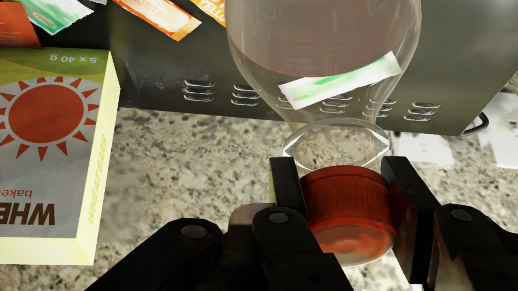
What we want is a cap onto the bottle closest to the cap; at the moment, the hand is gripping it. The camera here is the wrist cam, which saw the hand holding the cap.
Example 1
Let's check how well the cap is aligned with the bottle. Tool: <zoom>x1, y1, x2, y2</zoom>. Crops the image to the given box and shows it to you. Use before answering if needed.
<zoom>250, 80, 460, 290</zoom>
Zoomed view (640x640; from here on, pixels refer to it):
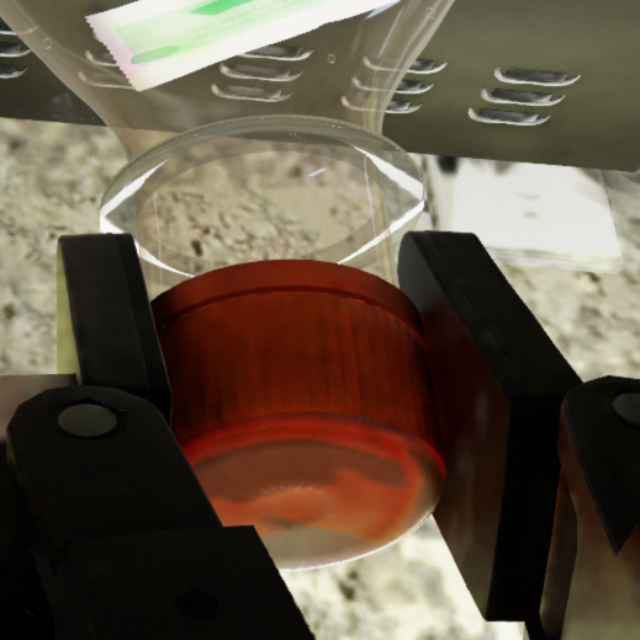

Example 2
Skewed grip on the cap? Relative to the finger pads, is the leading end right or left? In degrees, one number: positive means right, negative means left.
1.1

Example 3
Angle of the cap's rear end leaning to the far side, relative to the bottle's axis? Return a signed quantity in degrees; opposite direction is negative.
-6.9

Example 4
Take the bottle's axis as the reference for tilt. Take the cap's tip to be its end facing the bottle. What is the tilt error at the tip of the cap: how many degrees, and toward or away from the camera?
6.9° away from the camera

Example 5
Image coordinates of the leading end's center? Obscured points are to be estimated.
[270, 350]

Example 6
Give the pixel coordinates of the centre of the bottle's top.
[261, 221]

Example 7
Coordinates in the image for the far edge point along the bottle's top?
[269, 298]

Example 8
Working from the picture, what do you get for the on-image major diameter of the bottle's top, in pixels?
326

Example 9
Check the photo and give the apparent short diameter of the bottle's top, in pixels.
167

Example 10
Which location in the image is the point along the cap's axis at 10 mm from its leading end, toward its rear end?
[281, 439]

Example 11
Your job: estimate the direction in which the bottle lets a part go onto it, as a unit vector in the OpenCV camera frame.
[-0.02, -0.84, 0.54]

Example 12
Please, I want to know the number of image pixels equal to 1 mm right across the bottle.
9.9

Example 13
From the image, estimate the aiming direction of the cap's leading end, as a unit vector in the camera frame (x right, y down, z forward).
[0.00, -0.77, 0.63]

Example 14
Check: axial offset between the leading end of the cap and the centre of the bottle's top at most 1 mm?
No

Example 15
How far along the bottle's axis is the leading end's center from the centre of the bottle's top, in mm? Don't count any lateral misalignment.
14.8 mm

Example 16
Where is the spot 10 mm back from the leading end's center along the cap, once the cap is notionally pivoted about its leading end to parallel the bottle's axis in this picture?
[281, 445]

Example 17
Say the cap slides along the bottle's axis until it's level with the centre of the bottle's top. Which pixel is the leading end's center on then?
[256, 221]
